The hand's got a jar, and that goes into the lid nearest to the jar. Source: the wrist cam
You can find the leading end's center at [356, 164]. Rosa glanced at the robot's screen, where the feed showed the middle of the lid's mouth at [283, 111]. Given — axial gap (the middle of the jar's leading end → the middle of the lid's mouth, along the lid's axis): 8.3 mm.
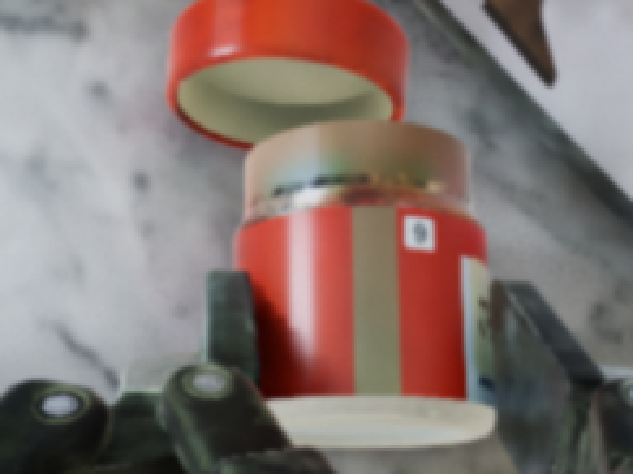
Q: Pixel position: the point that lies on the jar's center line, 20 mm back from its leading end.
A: [358, 270]
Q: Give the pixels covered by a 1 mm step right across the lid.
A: 5.5
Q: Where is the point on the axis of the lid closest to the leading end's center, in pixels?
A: [280, 153]
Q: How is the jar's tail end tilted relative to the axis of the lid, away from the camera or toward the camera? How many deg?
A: Away, 1°
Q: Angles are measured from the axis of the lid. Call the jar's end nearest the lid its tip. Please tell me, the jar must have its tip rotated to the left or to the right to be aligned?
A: To the right.
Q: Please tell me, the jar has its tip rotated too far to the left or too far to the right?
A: Too far to the left.
